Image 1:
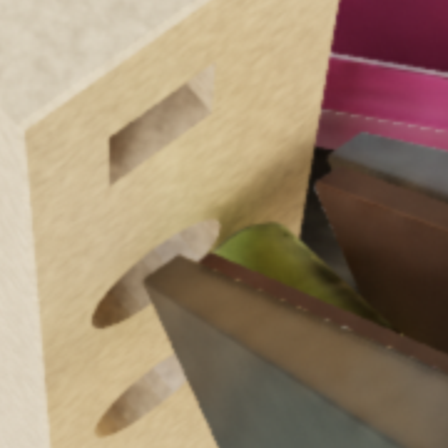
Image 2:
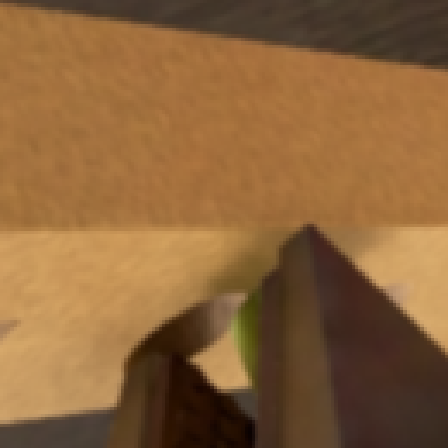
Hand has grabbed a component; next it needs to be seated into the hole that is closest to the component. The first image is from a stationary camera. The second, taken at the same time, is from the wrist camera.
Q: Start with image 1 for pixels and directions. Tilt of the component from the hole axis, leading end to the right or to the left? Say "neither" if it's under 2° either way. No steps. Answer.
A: Left

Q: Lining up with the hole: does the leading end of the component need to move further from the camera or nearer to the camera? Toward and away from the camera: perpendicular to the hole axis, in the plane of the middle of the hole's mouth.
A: Nearer

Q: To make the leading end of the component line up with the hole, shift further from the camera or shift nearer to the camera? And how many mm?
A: Nearer, 9 mm

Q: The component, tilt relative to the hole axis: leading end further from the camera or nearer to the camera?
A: Further
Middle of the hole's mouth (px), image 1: [156, 274]
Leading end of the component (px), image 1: [235, 269]
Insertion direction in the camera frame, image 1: [-0.59, -0.70, 0.39]
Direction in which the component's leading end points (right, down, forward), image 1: [-0.58, -0.53, 0.61]
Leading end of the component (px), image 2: [283, 305]
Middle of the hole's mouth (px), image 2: [187, 335]
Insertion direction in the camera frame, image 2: [-0.53, -0.71, 0.48]
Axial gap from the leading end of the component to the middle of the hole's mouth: 2 mm
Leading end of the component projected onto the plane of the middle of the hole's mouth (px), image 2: [273, 288]
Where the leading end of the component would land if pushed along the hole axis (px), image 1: [220, 251]

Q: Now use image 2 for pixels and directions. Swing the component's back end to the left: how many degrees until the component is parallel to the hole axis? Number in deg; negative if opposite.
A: -7

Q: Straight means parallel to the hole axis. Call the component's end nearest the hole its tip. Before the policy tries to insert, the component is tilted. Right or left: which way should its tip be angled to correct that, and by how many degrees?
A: Left, 7 degrees

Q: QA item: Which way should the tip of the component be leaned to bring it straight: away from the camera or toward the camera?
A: The tip should be leaned 15° toward the camera.

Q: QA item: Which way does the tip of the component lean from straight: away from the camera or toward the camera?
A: The tip leans 15° away from the camera.
